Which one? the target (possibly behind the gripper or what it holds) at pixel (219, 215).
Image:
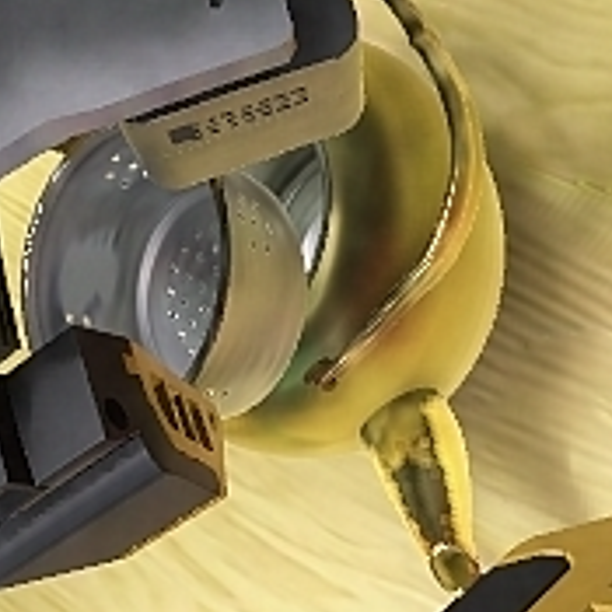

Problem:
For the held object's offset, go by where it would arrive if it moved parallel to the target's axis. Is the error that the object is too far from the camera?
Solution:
No

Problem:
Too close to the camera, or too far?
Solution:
Too close.

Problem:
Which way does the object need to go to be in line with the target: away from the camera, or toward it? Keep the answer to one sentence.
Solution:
It needs to go away from the camera.

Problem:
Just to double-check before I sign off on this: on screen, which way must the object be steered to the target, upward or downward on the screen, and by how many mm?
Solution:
Upward, 21.0 mm

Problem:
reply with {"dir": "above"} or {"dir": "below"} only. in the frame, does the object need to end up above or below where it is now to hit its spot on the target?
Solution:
{"dir": "above"}
